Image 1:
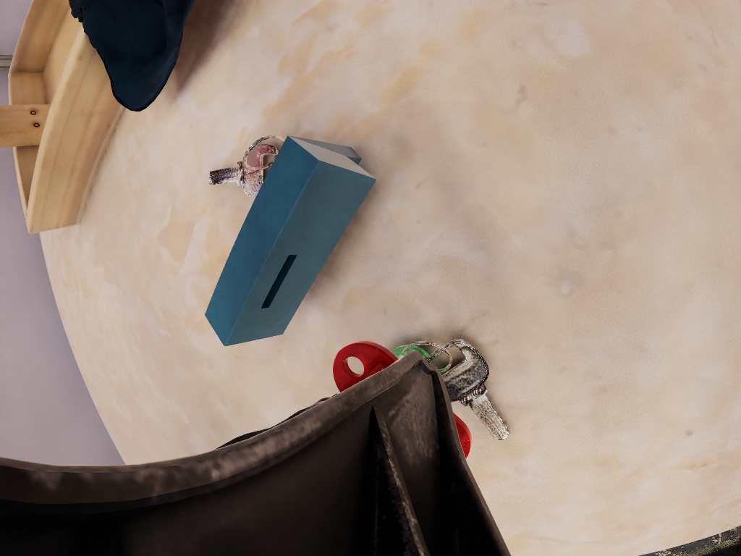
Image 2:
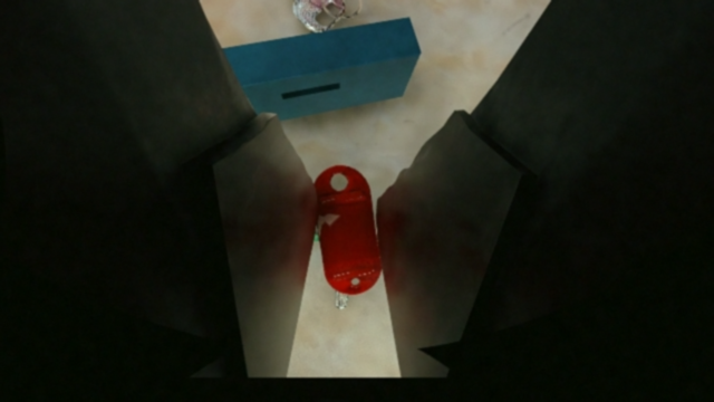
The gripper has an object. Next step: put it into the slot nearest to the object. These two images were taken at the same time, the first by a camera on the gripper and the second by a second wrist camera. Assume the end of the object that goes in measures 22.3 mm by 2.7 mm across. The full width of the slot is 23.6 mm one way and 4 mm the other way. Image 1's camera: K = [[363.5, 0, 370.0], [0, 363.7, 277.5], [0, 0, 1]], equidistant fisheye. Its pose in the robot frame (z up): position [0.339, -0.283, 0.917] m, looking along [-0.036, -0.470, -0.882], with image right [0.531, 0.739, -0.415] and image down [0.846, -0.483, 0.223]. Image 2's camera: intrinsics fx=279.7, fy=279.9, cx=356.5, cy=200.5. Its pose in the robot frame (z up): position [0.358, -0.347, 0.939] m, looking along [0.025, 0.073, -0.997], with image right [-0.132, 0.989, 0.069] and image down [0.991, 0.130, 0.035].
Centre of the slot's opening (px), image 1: (278, 282)
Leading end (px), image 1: (340, 350)
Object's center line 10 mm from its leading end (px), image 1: (364, 374)
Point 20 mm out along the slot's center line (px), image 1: (313, 324)
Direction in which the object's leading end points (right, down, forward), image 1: [-0.71, -0.68, 0.19]
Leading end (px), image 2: (336, 165)
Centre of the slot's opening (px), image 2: (311, 91)
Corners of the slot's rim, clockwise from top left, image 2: (280, 93), (340, 82), (340, 88), (282, 99)
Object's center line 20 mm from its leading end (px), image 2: (344, 218)
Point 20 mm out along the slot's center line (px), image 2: (322, 137)
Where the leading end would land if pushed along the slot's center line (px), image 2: (316, 88)
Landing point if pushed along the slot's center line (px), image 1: (278, 277)
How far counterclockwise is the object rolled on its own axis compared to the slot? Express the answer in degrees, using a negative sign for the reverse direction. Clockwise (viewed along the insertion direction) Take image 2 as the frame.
2
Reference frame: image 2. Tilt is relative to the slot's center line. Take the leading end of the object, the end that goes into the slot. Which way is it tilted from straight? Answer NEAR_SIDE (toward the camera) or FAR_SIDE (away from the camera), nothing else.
NEAR_SIDE
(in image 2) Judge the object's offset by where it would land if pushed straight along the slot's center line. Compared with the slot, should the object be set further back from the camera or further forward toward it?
Further back
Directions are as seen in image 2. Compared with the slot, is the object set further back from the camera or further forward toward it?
Further forward
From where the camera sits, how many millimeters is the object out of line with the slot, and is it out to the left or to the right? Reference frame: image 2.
2 mm, to the right
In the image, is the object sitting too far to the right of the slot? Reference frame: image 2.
Yes
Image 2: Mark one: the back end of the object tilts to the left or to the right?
left
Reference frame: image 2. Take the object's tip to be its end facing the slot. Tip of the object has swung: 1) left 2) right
2
